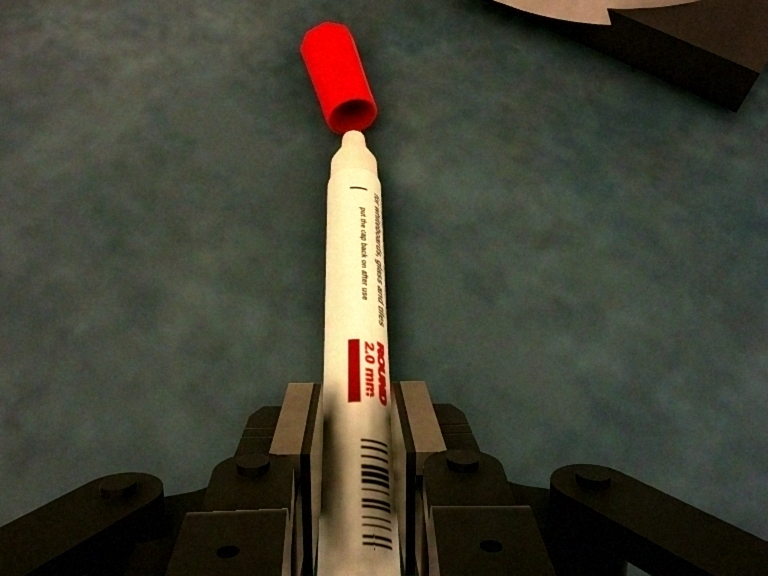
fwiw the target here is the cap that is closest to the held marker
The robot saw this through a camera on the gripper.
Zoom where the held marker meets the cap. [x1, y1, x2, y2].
[300, 60, 450, 210]
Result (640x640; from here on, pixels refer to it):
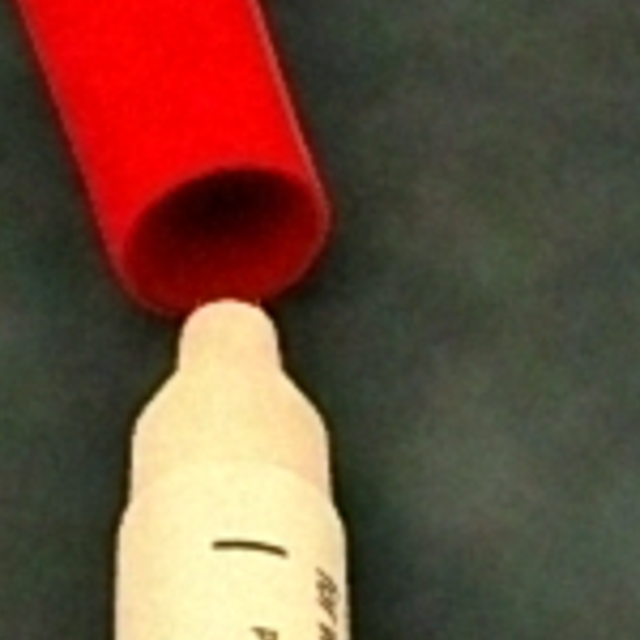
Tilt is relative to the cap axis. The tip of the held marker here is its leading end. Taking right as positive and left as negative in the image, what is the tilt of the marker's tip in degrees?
12°
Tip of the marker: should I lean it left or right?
Left.
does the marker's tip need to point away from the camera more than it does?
no
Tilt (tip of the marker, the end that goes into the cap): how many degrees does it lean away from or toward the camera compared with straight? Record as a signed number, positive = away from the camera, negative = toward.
12°
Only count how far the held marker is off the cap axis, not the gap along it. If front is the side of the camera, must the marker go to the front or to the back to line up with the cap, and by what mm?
To the front, 2.3 mm.
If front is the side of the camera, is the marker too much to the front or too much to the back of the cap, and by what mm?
Too much to the back, 2.3 mm.
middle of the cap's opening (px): (223, 241)
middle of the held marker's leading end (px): (228, 281)
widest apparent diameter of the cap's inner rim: 194 px
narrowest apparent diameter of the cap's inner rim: 132 px
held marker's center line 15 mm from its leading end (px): (229, 426)
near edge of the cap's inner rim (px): (200, 177)
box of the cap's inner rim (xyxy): [129, 169, 316, 310]
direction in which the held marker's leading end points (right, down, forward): [-0.03, -0.78, 0.63]
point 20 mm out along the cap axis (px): (299, 460)
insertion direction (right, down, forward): [-0.27, -0.83, 0.48]
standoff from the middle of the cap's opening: 1.5 mm
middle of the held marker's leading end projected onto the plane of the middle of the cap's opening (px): (222, 265)
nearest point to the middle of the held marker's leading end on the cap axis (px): (228, 257)
